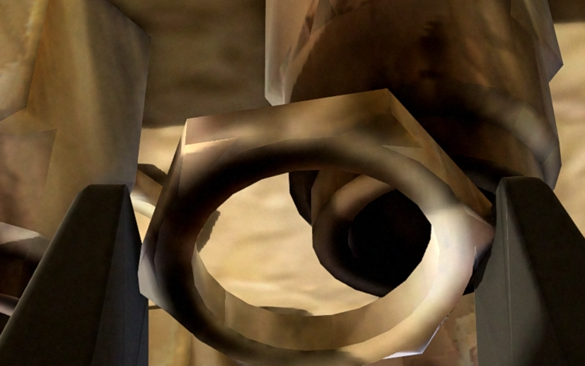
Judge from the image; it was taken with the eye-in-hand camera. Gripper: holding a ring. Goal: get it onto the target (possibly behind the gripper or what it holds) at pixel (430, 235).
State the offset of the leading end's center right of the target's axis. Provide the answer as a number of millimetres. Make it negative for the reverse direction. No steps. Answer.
-9.8
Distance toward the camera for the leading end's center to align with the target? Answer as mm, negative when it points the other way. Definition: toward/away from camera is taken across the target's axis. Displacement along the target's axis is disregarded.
-7.0
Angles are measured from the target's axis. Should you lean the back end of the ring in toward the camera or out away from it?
away
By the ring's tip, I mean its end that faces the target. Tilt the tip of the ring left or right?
Right
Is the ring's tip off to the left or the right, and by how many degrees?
The left, 2°
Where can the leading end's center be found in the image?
(314, 233)
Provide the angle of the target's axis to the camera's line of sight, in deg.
53 degrees
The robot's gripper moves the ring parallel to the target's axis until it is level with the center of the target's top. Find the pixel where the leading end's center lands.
(313, 193)
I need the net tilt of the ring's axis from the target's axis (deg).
12 degrees
